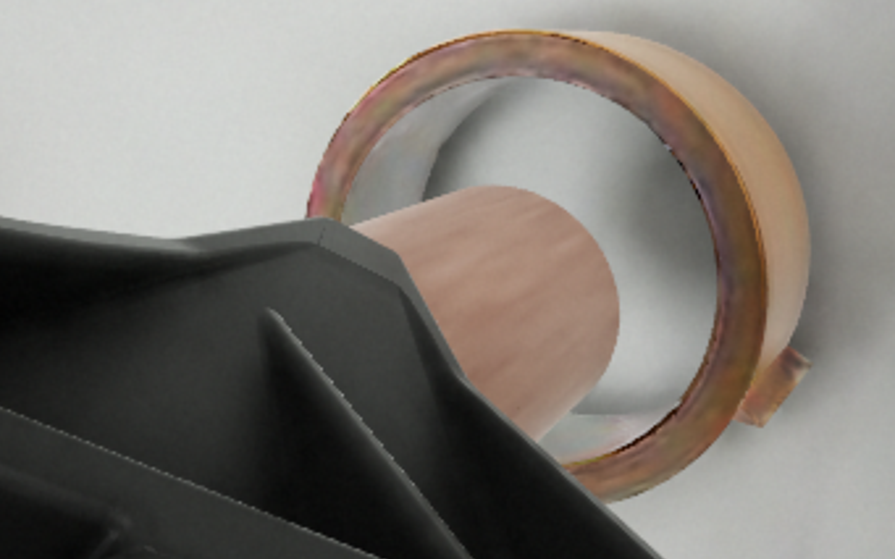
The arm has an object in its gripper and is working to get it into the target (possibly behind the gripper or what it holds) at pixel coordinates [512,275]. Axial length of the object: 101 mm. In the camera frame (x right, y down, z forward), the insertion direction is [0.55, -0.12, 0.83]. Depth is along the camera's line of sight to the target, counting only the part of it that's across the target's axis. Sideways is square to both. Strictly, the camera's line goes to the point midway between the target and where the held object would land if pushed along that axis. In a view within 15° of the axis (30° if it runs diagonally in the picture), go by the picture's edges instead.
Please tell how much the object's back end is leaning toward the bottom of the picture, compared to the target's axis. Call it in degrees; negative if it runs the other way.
+1
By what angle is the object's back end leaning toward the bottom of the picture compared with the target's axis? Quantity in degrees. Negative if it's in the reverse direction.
+1
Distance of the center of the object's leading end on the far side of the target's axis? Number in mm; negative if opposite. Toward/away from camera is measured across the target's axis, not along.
-4
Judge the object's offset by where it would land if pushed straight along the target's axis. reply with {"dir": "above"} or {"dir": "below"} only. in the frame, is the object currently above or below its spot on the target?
{"dir": "below"}
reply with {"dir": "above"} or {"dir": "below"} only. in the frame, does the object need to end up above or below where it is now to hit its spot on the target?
{"dir": "above"}
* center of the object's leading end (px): (498, 304)
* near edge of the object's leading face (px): (605, 252)
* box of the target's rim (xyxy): [338, 76, 720, 466]
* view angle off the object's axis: 24°
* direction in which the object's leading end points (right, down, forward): [0.53, -0.14, 0.84]
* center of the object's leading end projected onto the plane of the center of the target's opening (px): (539, 283)
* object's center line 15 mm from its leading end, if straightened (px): (465, 320)
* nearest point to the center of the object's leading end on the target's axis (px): (470, 294)
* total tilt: 1°
